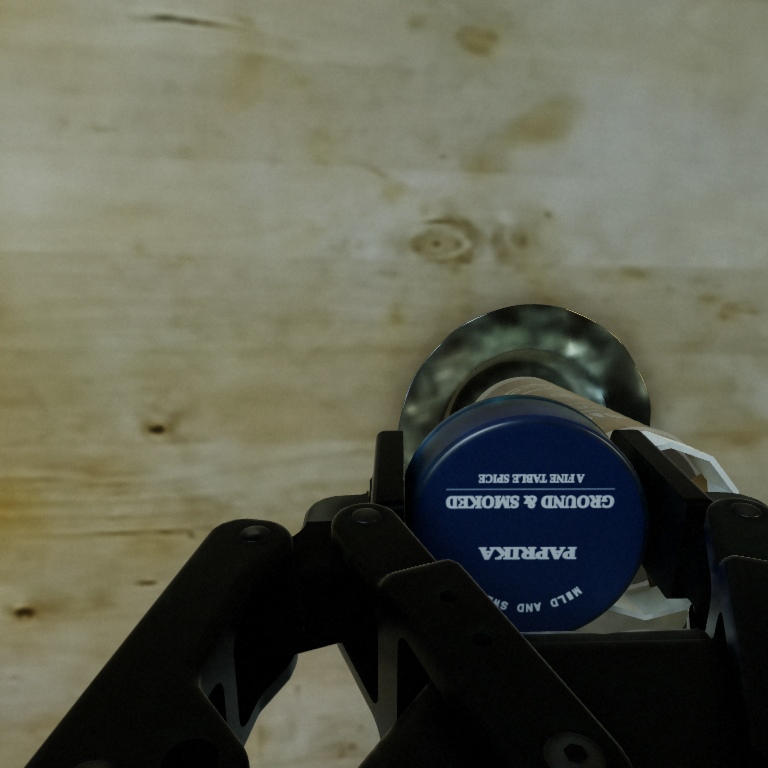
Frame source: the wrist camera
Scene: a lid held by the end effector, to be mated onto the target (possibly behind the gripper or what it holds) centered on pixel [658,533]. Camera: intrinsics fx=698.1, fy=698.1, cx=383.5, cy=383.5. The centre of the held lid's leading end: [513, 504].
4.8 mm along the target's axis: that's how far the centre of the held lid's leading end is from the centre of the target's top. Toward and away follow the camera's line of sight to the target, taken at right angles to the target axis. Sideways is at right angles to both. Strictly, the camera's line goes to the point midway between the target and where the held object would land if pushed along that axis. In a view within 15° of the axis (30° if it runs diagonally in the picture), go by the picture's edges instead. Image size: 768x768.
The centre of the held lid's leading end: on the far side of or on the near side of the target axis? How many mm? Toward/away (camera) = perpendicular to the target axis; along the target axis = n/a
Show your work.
Leading end at [513, 504], target at [658, 533]
Gap along the axis ≈ 4.8 mm
Pushed straight on, it lands at [506, 497]
Its miss has a component of 140.3 px to the near side
Scale that way ≈ 3.74 px/mm
Offset = 140.3 / 3.74 = 37.5 mm
=> Near side, 37.5 mm

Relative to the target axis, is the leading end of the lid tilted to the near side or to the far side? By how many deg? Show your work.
Leading end at [513, 504]
10 mm back along its center line: [522, 522]
If it were straight, that would be at [529, 519]
The difference has a component of 3.2 px to the near side
At about 4.27 px/mm, that's 3.2 / 4.27 = 0.7 mm
Its tail end leans asin(0.7 / 10) = 4° that way, so its leading end points to the far side
=> Far side, 4 degrees

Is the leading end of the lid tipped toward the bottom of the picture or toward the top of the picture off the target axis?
Up

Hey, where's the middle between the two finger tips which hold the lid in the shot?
[504, 461]

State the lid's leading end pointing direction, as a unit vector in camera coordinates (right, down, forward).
[-0.01, -0.22, 0.97]

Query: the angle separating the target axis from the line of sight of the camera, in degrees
37 degrees
